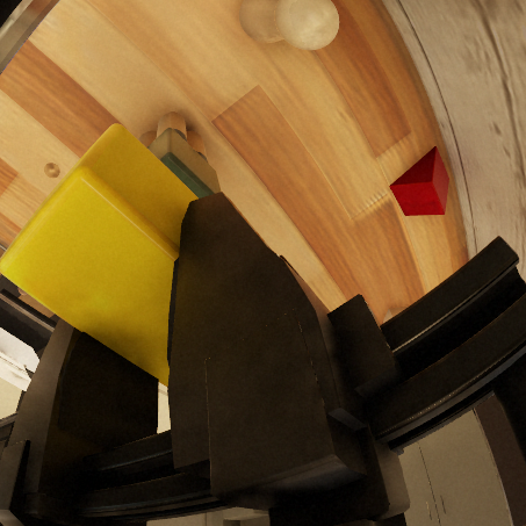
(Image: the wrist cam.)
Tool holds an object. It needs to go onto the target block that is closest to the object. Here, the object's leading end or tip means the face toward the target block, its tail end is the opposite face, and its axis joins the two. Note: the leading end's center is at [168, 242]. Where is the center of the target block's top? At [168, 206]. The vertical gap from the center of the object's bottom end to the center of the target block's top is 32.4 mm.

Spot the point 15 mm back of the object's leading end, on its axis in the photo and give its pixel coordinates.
[164, 281]
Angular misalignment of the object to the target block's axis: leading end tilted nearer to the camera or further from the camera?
further
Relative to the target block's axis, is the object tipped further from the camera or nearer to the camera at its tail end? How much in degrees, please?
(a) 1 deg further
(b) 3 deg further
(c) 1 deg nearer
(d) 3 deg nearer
d
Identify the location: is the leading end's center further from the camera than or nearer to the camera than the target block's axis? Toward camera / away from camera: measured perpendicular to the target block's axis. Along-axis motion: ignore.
nearer
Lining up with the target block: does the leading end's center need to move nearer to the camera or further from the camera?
further
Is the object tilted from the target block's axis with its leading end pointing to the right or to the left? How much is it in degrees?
right, 3 deg
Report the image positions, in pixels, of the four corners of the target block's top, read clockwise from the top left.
[109, 206], [169, 151], [227, 207], [167, 253]
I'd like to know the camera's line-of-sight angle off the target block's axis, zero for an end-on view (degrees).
31 deg
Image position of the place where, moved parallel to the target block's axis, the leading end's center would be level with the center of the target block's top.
[169, 184]
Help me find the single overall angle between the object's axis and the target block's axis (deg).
4 deg
